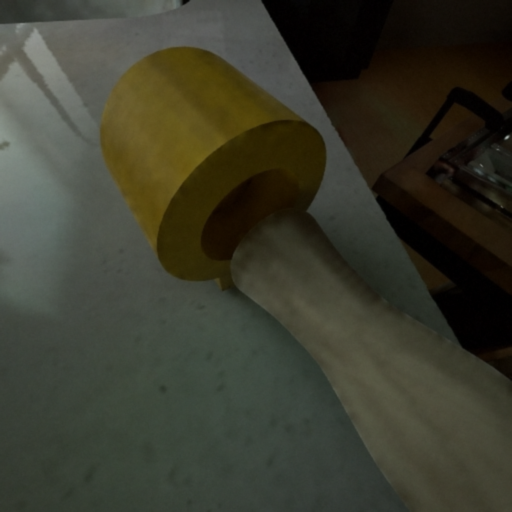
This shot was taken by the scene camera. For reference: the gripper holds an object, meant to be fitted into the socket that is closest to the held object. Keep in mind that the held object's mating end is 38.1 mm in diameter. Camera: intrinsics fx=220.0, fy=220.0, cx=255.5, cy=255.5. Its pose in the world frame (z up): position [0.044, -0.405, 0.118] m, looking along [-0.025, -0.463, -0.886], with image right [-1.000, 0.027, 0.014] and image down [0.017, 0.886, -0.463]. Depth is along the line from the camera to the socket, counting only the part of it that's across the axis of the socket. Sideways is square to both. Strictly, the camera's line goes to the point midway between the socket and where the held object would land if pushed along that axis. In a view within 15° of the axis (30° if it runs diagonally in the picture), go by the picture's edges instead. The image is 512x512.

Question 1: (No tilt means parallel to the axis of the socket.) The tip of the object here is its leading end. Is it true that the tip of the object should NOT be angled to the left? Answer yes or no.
yes
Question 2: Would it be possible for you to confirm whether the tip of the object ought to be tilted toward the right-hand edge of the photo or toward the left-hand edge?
It ought to be tilted toward the right-hand edge.
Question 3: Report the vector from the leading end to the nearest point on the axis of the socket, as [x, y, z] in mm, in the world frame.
[0.8, 0.5, 7.4]
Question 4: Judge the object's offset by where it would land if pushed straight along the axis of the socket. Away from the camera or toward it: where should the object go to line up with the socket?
Toward it
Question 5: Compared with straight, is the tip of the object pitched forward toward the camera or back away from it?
The tip is pitched back away from the camera.
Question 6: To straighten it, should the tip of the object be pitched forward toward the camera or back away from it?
The tip should be pitched forward toward the camera.
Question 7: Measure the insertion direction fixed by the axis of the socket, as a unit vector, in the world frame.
[0.56, -0.83, 0.00]
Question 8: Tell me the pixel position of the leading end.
[265, 243]
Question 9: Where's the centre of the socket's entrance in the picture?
[253, 221]
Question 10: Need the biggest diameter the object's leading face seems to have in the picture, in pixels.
91 px
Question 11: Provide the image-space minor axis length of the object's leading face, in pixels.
41 px
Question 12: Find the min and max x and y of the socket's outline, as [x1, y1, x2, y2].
[200, 168, 298, 260]
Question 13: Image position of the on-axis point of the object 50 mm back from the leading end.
[373, 354]
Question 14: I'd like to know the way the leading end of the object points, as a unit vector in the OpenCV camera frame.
[-0.60, -0.67, 0.43]
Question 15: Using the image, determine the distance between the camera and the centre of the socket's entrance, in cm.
8.2 cm
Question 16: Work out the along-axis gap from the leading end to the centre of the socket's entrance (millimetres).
7 mm
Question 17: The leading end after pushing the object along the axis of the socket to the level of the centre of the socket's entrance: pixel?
[255, 231]
